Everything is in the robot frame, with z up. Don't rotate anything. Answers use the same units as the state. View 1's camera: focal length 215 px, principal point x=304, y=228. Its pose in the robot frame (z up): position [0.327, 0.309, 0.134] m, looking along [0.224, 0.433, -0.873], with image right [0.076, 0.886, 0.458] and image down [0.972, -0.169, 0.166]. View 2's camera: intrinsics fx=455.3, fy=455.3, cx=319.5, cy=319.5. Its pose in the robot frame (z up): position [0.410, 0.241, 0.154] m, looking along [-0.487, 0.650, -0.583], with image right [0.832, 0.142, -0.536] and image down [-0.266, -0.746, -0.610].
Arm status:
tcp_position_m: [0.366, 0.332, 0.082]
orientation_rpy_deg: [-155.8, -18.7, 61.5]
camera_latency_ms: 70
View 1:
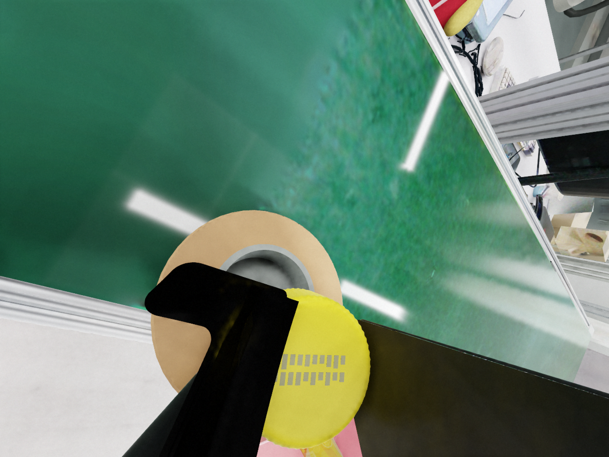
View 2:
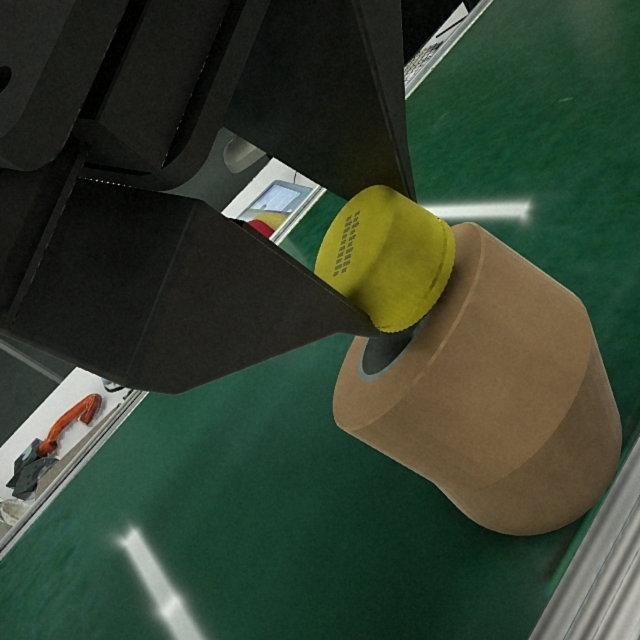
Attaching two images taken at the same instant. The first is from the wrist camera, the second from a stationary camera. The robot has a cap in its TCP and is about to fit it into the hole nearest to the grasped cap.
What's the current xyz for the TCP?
[0.366, 0.332, 0.082]
